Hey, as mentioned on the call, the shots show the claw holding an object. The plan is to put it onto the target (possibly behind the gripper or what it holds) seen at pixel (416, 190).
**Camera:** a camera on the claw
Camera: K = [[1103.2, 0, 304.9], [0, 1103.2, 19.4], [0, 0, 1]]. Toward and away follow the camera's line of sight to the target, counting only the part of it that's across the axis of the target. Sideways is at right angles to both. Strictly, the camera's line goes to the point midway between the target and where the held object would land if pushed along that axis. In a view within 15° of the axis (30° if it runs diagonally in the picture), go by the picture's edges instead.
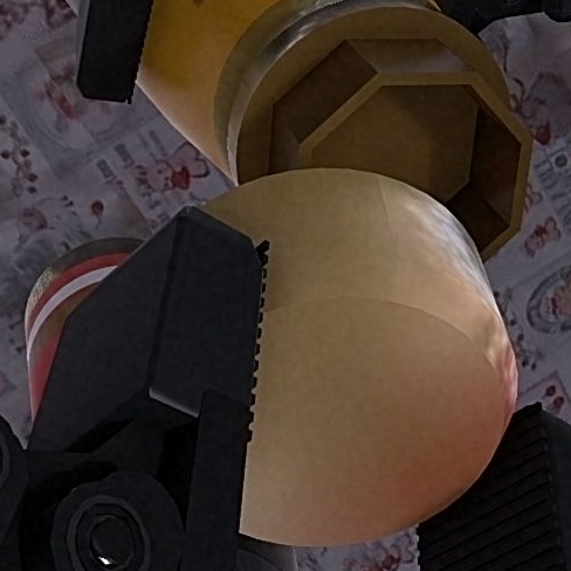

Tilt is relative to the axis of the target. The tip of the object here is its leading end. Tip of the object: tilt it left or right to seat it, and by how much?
Left by 13°
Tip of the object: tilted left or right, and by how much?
Right by 13°
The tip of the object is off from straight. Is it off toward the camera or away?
toward
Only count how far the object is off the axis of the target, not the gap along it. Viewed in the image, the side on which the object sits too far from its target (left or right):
Left
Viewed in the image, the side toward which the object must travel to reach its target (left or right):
Right
